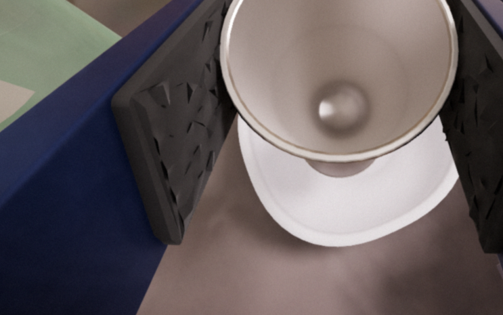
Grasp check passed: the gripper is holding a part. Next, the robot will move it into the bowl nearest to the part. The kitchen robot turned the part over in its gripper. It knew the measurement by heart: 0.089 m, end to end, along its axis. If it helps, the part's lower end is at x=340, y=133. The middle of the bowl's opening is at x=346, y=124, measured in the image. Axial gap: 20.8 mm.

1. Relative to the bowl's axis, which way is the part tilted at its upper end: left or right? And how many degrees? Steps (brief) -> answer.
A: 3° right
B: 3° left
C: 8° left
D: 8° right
Lower end at x=340, y=133
50 mm back along its center line: x=341, y=102
If it were straight, that would be at x=316, y=98
The difference has a component of 25.6 px right
At about 3.59 px/mm, that's 25.6 / 3.59 = 7.1 mm
Its upper end leans asin(7.1 / 50) = 8° that way, so its lower end points left
Answer: D
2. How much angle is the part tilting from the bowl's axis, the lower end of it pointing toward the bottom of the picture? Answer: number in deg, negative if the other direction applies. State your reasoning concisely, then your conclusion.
Lower end at x=340, y=133
50 mm back along its center line: x=341, y=102
If it were straight, that would be at x=316, y=98
The difference has a component of 4.3 px toward the bottom of the picture
At about 3.49 px/mm, that's 4.3 / 3.49 = 1.2 mm
Its upper end leans asin(1.2 / 50) = 1° that way, so its lower end points toward the top of the picture
Answer: -1
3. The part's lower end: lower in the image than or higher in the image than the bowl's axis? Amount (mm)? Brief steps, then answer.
Lower end at x=340, y=133, bowl at x=346, y=124
Gap along the axis ≈ 20.8 mm
Pushed straight in, it lands at x=346, y=142
Its miss has a component of 18.6 px toward the bottom of the picture
Scale that way ≈ 2.16 px/mm
Offset = 18.6 / 2.16 = 8.6 mm
Answer: Lower, 8.6 mm
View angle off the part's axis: 10°
